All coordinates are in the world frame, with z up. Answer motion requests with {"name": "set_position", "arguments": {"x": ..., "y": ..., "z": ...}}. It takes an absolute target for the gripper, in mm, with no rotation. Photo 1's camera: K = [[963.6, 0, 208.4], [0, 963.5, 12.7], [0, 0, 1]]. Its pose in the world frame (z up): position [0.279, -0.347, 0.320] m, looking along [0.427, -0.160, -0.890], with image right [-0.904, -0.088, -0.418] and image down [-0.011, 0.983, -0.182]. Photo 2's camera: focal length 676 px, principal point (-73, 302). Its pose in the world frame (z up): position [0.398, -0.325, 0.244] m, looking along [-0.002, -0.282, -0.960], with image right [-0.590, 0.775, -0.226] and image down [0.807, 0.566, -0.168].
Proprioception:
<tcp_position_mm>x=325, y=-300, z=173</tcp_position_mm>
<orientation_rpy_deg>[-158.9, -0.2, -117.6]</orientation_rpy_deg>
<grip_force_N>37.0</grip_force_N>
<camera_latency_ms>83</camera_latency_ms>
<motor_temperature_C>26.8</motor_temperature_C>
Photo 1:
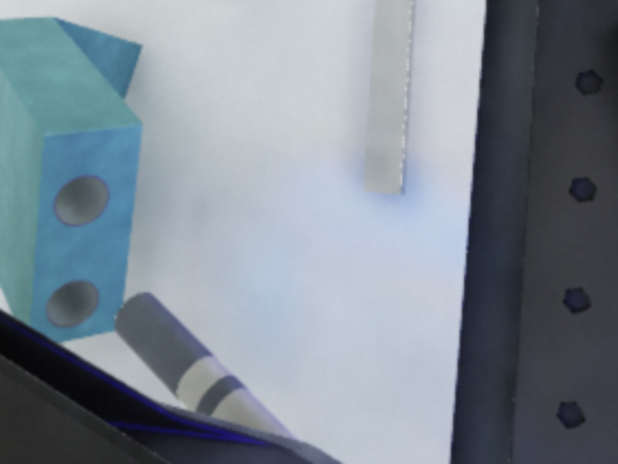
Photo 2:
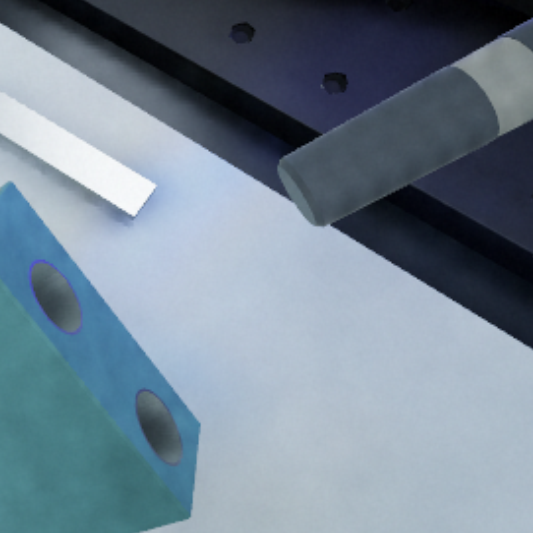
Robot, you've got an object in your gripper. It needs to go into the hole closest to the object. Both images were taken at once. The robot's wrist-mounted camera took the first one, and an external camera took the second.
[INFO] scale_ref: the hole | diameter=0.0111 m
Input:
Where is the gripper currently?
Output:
x=325, y=-300, z=173
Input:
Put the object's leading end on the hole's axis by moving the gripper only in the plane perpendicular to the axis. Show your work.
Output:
Now at x=325, y=-300, z=173
Move by x=-2, y=-3, z=0
x: 325 - 2 = 323
y: -300 - 3 = -303
z: 173 + 0 = 173
=> {"name": "set_position", "arguments": {"x": 323, "y": -303, "z": 173}}
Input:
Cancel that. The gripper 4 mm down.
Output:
{"name": "set_position", "arguments": {"x": 325, "y": -300, "z": 169}}
